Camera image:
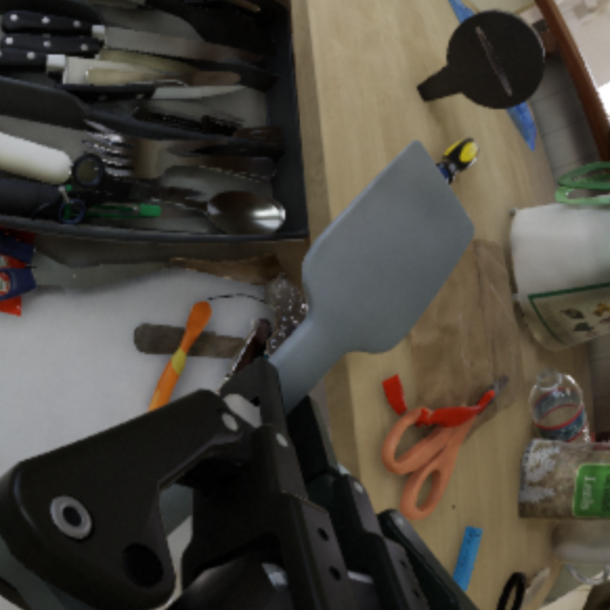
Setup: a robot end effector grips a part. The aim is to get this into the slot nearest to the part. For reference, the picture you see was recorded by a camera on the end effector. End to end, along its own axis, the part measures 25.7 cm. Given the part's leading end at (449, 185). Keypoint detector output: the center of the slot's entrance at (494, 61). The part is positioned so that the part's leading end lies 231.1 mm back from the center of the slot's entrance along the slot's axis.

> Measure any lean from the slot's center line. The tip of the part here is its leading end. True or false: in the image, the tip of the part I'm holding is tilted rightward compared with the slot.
True

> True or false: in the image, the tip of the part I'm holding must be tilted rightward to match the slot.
False

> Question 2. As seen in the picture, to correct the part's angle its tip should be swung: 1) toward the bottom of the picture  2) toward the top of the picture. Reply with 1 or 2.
1

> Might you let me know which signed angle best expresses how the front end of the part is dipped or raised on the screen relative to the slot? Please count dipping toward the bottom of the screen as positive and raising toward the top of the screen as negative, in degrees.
-21.3°

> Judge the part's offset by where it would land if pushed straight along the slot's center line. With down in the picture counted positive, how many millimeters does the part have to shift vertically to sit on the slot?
-5 mm

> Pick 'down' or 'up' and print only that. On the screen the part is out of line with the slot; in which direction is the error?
down

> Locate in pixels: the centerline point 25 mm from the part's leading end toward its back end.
(417, 227)

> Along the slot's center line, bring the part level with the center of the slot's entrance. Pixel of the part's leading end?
(507, 69)
